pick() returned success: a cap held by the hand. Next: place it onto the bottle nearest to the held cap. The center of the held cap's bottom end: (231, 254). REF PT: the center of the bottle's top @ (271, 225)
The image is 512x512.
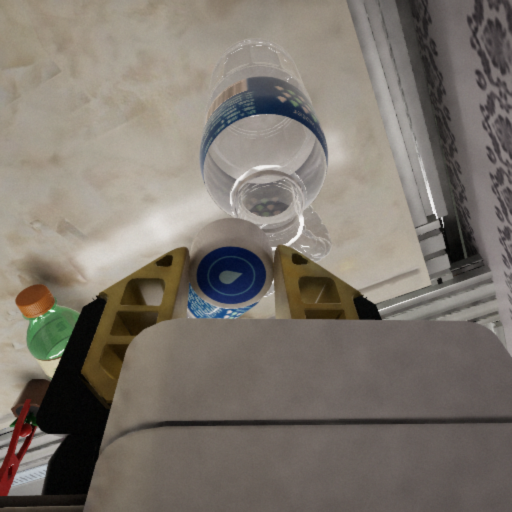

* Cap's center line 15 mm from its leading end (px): (231, 276)
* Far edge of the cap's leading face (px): (234, 287)
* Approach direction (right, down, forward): [-0.04, -0.65, 0.76]
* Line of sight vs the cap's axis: 31°
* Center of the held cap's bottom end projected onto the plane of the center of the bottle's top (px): (231, 235)

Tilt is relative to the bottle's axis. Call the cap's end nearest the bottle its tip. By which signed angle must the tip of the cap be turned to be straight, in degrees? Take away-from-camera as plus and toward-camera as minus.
-9°

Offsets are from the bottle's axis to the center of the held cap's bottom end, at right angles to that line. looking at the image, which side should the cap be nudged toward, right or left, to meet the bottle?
right

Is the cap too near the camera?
No
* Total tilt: 9°
